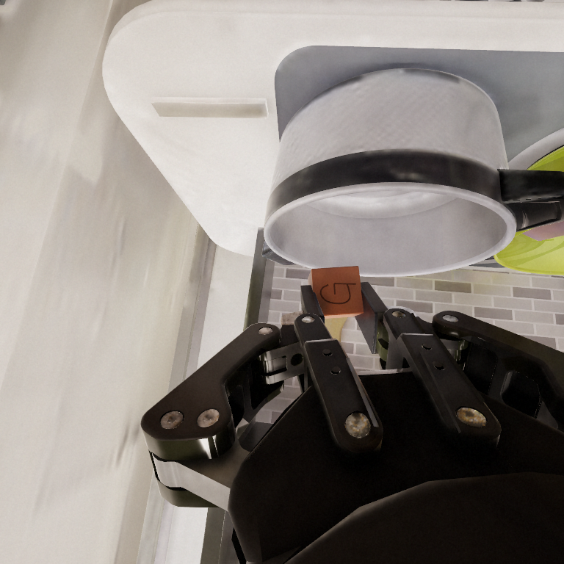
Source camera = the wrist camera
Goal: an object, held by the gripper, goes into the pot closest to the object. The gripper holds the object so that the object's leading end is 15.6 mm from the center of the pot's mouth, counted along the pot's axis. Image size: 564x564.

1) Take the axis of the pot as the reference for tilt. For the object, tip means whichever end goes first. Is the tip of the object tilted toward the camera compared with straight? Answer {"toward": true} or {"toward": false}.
{"toward": true}

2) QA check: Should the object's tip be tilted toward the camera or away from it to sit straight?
The tip should be tilted 4° away from the camera.

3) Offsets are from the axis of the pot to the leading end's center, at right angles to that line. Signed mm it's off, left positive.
23.0 mm

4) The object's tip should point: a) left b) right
b

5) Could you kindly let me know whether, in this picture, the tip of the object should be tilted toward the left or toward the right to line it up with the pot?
The tip should be tilted toward the right.

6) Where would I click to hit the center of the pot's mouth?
(375, 247)

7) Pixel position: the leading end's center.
(331, 272)

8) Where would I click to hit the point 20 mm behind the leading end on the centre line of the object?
(334, 308)

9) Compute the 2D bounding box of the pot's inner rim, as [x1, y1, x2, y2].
[269, 191, 508, 276]

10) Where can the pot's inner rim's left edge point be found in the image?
(271, 245)

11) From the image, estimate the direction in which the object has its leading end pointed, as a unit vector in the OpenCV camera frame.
[-0.06, -0.98, 0.19]

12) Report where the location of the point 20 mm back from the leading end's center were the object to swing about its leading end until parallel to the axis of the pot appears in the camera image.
(329, 307)

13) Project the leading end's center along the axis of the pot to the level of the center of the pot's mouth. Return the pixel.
(333, 245)

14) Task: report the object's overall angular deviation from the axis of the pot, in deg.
10°
